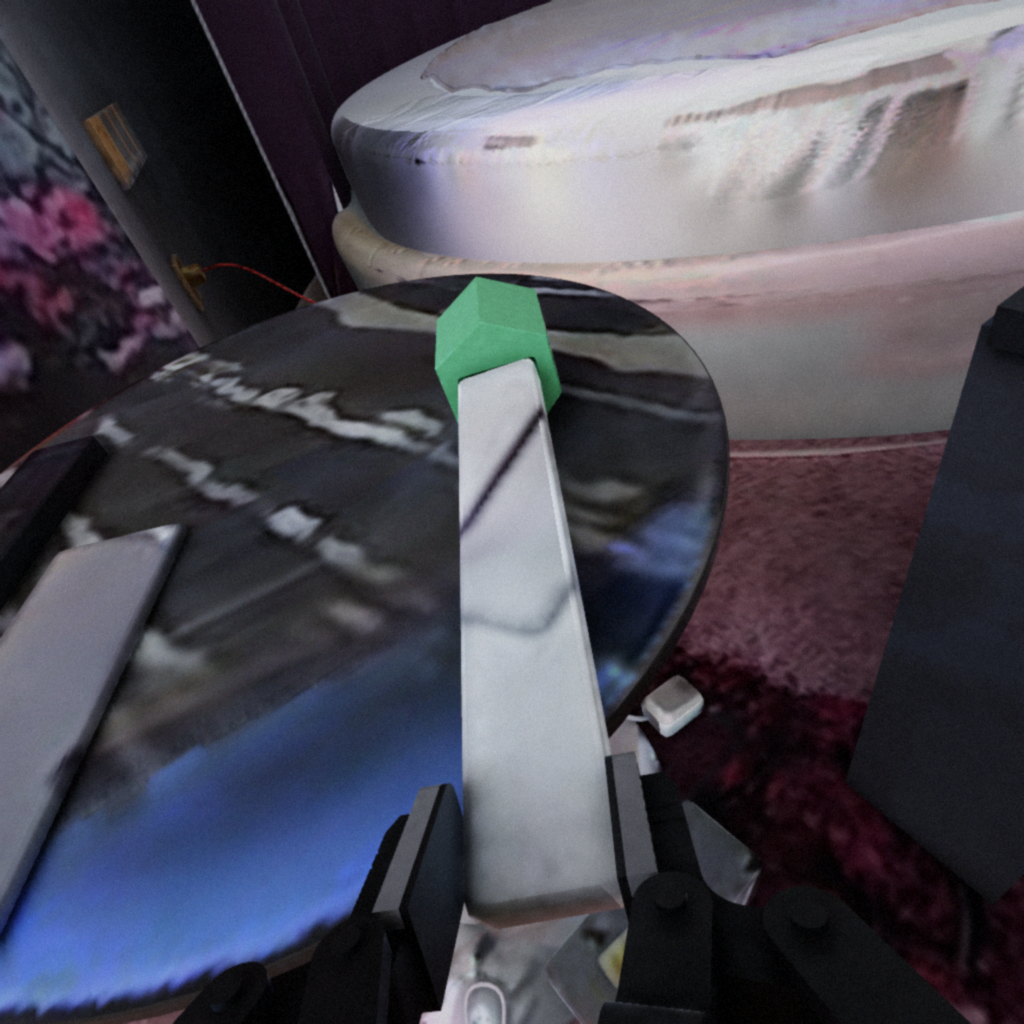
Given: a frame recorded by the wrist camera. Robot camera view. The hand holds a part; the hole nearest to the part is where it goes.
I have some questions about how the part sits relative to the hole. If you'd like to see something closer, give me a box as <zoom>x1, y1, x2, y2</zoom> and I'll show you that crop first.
<zoom>340, 270, 620, 550</zoom>
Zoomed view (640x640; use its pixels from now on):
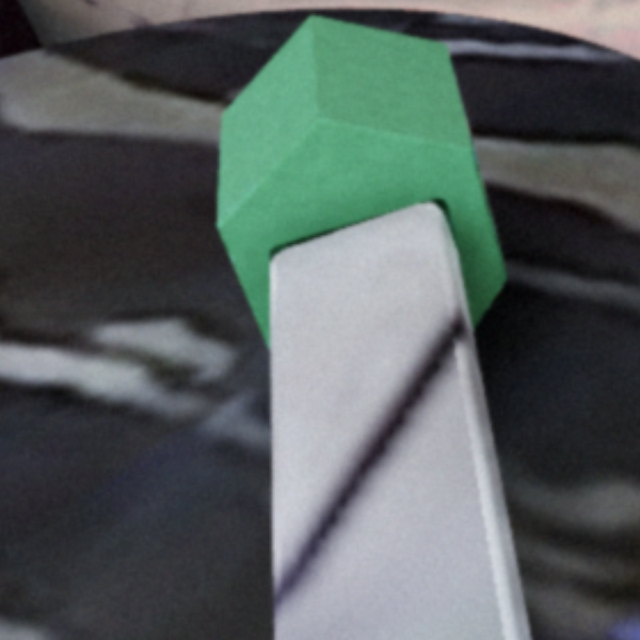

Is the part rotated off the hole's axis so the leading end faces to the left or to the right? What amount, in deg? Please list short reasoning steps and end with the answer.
Leading end at (362, 250)
50 mm back along its center line: (377, 403)
If it were straight, that would be at (378, 396)
The difference has a component of 1.3 px to the left
At about 5.72 px/mm, that's 1.3 / 5.72 = 0.2 mm
Its back end leans asin(0.2 / 50) = 0° that way
Final answer: 0°

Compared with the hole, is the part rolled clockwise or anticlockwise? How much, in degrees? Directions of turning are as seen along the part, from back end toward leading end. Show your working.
Across its leading end, its midline runs from (282, 276) to (444, 223)
Matched to the hole, that would run from (281, 273) to (445, 226)
So it's rolled about 2° anticlockwise
Final answer: anticlockwise, 2°

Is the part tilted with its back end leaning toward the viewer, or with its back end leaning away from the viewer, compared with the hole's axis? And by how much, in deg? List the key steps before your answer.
Leading end at (362, 250)
50 mm back along its center line: (377, 403)
If it were straight, that would be at (378, 396)
The difference has a component of 6.8 px away from the viewer
At about 4.65 px/mm, that's 6.8 / 4.65 = 1.5 mm
Its back end leans asin(1.5 / 50) = 2° that way, so its leading end points toward the viewer
Final answer: away, 2°

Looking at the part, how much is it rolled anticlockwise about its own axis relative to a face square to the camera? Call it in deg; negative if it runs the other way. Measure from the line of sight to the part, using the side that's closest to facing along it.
15

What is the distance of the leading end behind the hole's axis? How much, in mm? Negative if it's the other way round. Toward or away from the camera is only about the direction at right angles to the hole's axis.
-2.7
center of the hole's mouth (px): (365, 254)
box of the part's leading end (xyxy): [273, 198, 451, 297]
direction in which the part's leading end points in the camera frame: [-0.07, -0.69, 0.72]
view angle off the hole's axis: 30°
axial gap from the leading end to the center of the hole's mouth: 2.8 mm
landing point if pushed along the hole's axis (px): (361, 243)
